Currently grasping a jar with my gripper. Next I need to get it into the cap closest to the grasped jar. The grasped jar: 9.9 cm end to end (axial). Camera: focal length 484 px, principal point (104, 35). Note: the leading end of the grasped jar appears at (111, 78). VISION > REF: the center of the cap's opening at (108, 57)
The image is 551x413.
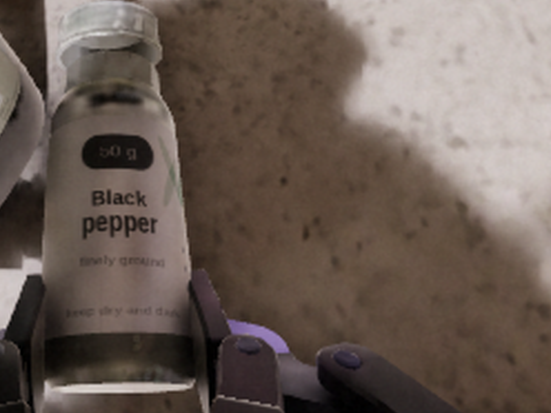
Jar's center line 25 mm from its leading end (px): (112, 135)
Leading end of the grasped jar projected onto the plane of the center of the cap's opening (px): (110, 60)
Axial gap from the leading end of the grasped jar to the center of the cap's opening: 7.9 mm
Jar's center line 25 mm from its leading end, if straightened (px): (114, 140)
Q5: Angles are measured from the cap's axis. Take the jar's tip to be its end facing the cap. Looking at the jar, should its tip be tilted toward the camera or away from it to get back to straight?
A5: toward
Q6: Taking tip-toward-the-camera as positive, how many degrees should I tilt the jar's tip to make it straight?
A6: 11 degrees
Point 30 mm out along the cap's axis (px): (112, 130)
